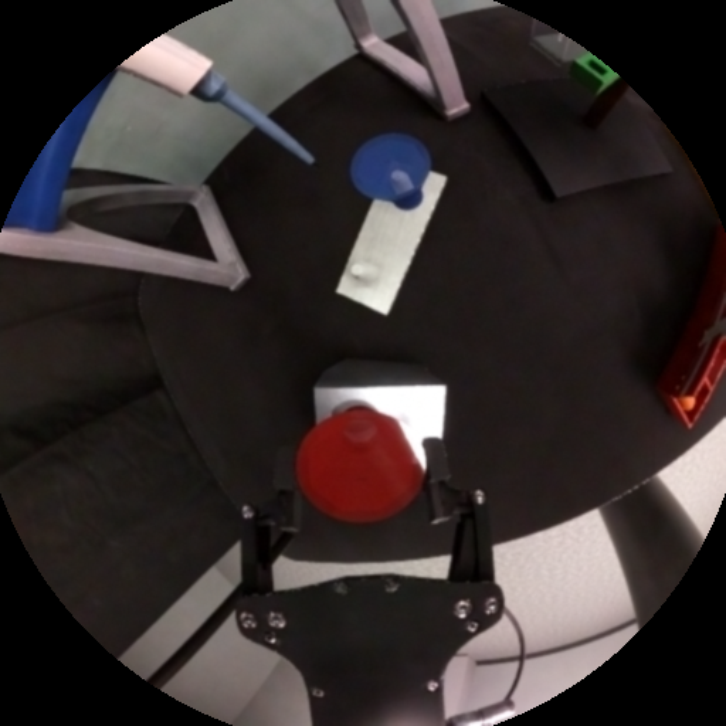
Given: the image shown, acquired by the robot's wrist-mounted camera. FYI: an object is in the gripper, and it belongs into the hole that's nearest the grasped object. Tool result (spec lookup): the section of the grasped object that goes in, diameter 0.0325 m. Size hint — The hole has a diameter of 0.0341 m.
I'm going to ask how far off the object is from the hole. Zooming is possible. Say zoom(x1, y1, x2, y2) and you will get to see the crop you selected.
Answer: zoom(270, 330, 440, 500)
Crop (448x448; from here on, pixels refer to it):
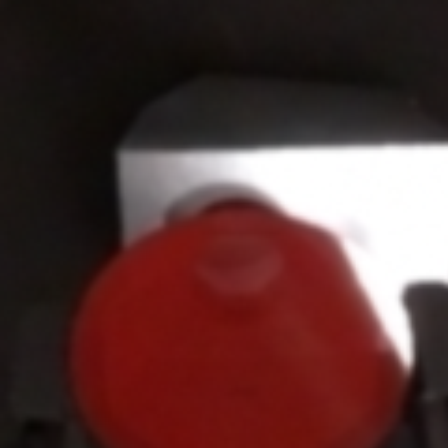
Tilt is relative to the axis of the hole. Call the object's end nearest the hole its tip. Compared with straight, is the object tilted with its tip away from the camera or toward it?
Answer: It's tilted with its tip away from the camera.
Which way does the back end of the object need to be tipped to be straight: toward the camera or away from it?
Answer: The back end needs to be tipped away from the camera.
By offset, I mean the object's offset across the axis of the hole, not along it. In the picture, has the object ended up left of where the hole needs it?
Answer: No
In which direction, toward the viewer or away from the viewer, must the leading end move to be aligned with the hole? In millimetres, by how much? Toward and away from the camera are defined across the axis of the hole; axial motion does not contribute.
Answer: 0.1 mm away
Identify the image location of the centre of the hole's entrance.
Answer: [225, 251]
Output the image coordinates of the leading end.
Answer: [238, 252]
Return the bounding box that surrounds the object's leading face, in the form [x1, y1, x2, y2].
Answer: [180, 196, 296, 306]
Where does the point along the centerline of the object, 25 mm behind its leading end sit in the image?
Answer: [239, 291]
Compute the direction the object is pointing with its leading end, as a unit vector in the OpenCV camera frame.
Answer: [-0.02, -0.07, 1.00]
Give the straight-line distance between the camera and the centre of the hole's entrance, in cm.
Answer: 16.4 cm
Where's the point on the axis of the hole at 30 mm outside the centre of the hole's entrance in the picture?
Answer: [225, 310]
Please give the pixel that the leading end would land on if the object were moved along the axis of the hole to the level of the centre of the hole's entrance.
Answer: [238, 250]
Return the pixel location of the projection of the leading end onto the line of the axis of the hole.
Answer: [225, 253]
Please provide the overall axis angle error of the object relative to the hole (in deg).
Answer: 5
